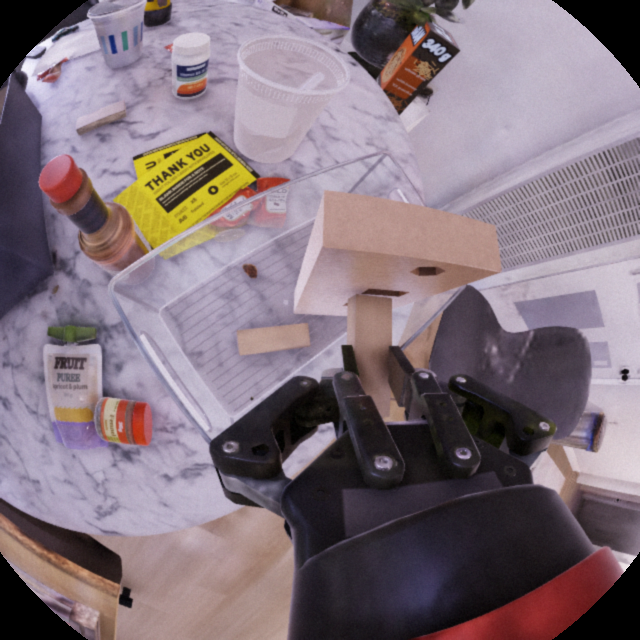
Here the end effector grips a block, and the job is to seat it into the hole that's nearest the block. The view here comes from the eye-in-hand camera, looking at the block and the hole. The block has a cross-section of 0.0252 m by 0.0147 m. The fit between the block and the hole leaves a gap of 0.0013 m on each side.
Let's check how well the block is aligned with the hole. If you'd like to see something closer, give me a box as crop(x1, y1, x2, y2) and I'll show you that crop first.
crop(310, 260, 490, 440)
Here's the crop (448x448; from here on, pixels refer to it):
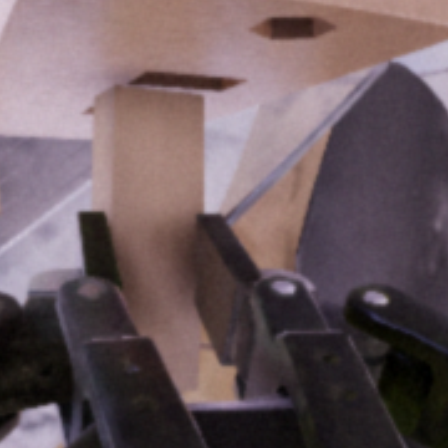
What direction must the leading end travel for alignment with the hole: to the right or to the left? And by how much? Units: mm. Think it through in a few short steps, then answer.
Leading end at (148, 95), hole at (187, 81)
Gap along the axis ≈ 3.6 mm
Pushed straight in, it lands at (148, 81)
Its miss has a component of 39.0 px to the left
Scale that way ≈ 3.83 px/mm
Offset = 39.0 / 3.83 = 10.2 mm
Final answer: Right, 10.2 mm
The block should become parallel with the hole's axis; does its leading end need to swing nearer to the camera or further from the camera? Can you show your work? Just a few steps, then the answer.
If it were straight, the block would be seen about 80° from end-on
It's seen about 77° from end-on
Its rear end leans 80 - 77 = 3° nearer to the camera, so its leading end points further from the camera
Final answer: Nearer
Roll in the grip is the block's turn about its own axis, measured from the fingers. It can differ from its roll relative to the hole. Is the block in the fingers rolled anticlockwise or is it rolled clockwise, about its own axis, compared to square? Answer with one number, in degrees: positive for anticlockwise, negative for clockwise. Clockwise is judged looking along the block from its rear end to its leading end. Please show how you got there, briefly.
Across its leading end, its midline runs from (102, 90) to (191, 99)
Square in the fingers, that would run from (100, 93) to (195, 97)
So it's rolled about 14° clockwise
Final answer: -14
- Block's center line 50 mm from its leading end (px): (145, 290)
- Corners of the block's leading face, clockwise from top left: (93, 96), (113, 84), (204, 94), (178, 104)
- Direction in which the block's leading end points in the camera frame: [0.03, -0.99, 0.14]
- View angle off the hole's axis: 78°
